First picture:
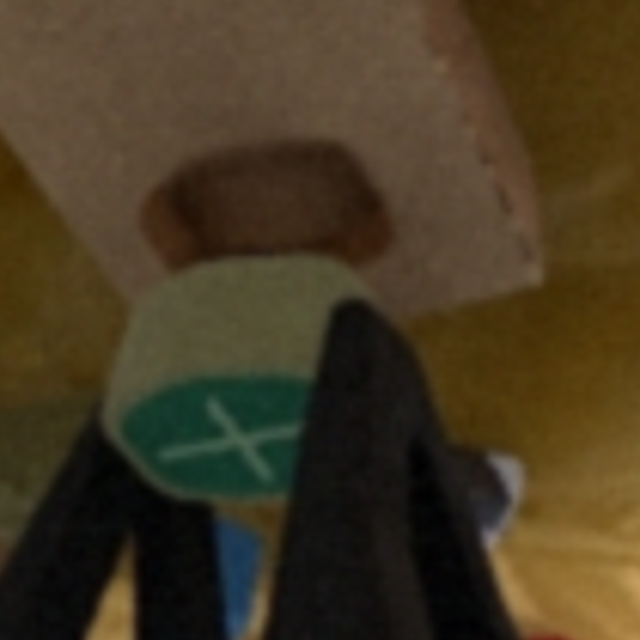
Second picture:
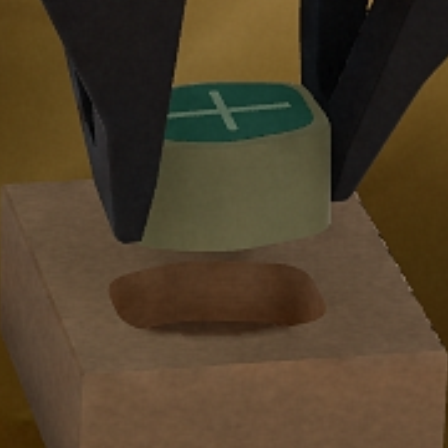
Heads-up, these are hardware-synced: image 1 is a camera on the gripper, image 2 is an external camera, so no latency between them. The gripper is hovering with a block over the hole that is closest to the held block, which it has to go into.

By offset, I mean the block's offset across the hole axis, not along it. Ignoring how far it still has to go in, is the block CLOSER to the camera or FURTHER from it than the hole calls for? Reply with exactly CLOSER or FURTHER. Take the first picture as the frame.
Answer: FURTHER
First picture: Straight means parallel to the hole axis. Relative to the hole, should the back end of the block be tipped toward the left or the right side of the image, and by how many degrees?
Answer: Toward the right side, 2 degrees
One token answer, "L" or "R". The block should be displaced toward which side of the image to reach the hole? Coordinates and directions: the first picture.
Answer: L
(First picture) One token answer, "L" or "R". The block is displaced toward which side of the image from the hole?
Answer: R
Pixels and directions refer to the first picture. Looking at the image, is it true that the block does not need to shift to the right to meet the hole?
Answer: Yes
